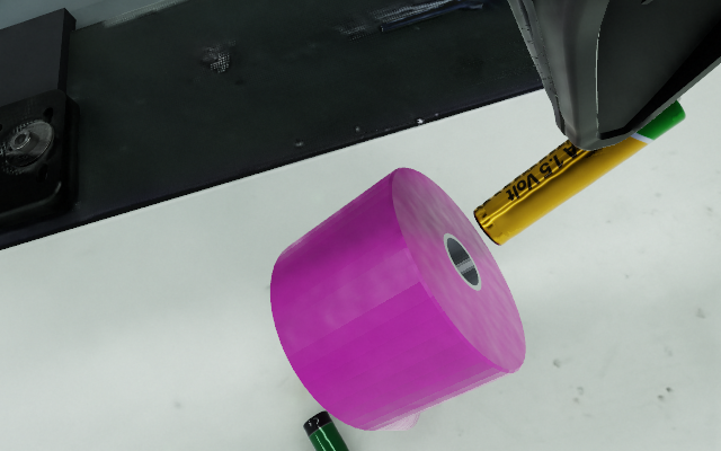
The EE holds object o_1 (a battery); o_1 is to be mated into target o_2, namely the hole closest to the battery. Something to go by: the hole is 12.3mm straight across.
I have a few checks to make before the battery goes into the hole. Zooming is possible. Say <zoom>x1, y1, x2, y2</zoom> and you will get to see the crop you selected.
<zoom>360, 70, 640, 350</zoom>
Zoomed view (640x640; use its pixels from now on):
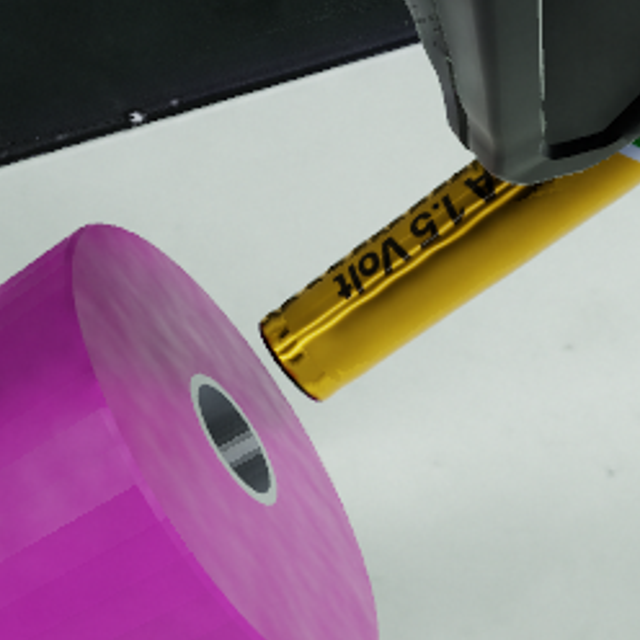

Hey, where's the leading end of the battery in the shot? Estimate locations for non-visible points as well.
(289, 362)

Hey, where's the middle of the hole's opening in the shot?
(234, 437)

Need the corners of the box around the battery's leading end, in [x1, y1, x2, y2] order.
[255, 321, 321, 405]

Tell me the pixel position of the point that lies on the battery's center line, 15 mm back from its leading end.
(419, 269)

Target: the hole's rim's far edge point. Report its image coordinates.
(249, 428)

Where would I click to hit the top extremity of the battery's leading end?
(257, 320)

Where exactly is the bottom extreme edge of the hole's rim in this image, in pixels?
(267, 492)

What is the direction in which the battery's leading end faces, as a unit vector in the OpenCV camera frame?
[-0.70, 0.58, 0.42]

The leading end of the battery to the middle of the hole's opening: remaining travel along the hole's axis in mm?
8 mm

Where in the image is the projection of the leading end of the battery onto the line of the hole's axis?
(305, 397)

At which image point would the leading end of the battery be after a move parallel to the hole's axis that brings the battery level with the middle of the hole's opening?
(220, 403)

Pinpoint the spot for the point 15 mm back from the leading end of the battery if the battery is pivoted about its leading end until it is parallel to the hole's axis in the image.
(427, 281)

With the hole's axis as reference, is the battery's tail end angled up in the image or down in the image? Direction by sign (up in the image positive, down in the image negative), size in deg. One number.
5.1

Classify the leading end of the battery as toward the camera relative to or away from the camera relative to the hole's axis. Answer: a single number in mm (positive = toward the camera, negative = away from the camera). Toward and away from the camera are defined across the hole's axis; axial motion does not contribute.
-2

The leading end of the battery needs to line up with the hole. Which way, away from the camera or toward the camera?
Toward

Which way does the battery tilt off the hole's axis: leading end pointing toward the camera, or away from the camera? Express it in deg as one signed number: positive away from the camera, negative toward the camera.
0.3
